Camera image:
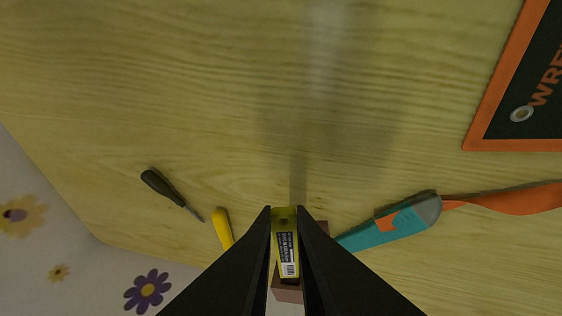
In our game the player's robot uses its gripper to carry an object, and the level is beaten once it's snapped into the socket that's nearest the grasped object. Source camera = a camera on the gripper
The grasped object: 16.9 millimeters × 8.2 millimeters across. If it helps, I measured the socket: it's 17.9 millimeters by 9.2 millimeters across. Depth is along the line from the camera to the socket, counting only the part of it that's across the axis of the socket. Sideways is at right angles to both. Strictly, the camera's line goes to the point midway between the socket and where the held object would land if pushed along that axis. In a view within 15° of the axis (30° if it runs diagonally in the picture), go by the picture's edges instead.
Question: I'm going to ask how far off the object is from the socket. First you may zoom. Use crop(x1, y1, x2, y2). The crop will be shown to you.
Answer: crop(230, 210, 330, 310)
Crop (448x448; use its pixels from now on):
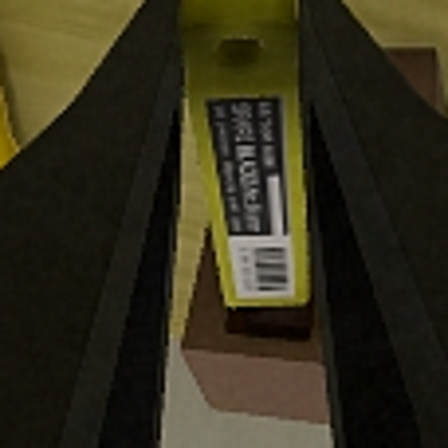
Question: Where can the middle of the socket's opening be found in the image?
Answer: (270, 313)
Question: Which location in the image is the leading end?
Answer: (266, 285)
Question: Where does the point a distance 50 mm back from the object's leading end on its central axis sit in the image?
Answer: (255, 182)
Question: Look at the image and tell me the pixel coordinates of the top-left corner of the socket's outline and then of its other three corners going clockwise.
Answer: (232, 286), (316, 293), (310, 342), (223, 333)
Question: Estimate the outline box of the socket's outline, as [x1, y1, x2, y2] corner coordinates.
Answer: [223, 286, 316, 342]
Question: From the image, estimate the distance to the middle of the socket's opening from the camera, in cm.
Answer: 20.5 cm
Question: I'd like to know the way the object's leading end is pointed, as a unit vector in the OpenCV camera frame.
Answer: [0.07, 0.74, 0.67]
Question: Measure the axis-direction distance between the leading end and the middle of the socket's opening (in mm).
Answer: 2.7 mm
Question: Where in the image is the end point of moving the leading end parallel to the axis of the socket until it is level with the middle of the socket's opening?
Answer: (269, 292)
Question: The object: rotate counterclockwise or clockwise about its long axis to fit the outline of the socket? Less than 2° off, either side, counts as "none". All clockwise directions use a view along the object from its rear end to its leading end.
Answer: clockwise
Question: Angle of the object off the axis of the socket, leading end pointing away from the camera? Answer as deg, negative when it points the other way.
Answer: 14
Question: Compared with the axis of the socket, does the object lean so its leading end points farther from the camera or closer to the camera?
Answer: farther
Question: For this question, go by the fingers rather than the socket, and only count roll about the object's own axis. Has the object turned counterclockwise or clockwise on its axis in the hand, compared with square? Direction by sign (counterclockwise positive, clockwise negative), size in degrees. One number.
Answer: 1
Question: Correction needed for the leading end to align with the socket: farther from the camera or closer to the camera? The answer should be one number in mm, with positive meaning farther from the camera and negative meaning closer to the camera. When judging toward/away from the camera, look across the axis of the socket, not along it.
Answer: -3.8
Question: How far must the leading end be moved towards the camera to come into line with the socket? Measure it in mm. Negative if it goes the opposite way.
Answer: 3.8
